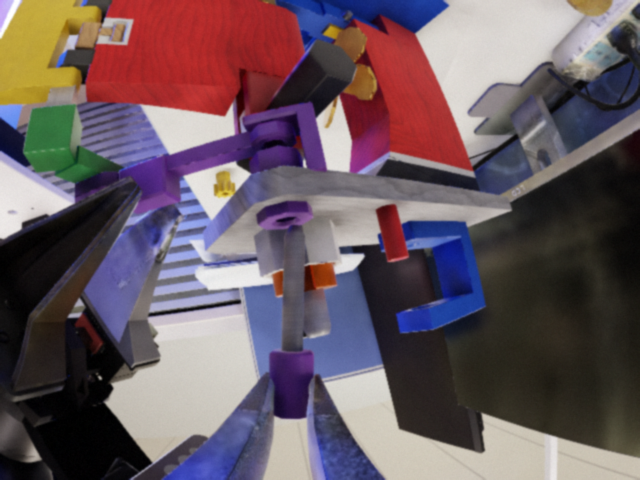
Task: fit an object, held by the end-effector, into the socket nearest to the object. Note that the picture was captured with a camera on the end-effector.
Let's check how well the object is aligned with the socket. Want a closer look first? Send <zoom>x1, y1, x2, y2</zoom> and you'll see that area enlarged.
<zoom>220, 200, 360, 340</zoom>
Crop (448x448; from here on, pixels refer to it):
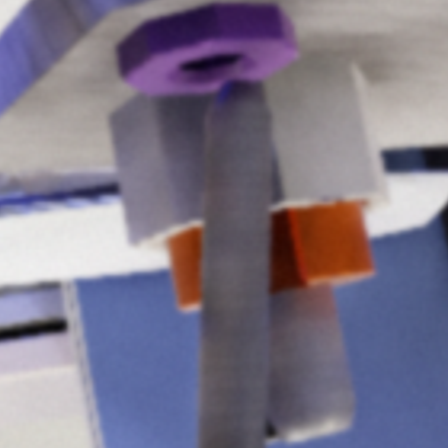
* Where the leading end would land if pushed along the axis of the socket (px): (237, 63)
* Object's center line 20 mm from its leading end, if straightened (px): (275, 270)

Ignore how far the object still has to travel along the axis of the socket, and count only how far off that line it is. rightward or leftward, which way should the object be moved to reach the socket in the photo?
leftward

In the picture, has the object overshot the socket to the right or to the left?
It has overshot to the right.

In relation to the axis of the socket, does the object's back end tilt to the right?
No

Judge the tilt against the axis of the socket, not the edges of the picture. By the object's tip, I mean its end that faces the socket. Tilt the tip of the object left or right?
Left
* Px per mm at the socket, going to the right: 9.4

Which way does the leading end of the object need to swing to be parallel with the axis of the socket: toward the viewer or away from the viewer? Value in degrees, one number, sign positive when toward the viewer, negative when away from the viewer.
0
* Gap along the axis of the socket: 2.2 mm
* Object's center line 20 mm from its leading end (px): (235, 273)
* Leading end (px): (240, 83)
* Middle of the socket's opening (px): (211, 69)
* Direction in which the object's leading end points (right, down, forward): [0.01, -0.98, 0.21]
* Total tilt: 12°
